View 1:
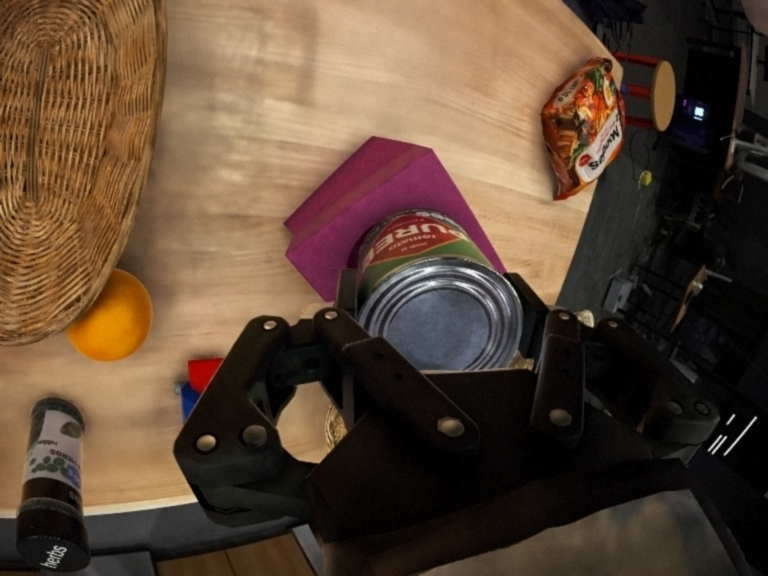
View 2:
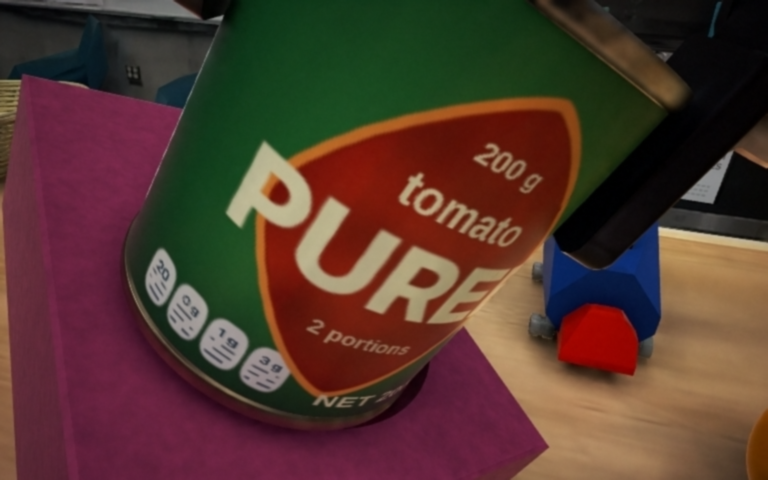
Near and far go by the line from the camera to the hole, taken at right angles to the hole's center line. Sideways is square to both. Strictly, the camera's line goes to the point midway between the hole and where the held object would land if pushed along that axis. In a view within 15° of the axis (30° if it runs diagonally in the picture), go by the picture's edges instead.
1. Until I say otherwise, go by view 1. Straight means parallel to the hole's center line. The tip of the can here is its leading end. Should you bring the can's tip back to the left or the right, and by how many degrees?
The left, 3°
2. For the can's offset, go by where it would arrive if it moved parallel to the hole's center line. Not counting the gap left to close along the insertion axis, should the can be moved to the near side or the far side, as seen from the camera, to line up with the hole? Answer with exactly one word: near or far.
far
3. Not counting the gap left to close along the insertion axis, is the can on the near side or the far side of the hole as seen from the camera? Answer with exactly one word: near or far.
near
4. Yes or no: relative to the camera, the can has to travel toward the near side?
No
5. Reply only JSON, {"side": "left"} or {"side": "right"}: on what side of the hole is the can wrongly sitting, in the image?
{"side": "right"}
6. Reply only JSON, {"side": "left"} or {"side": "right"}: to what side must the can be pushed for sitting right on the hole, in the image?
{"side": "left"}
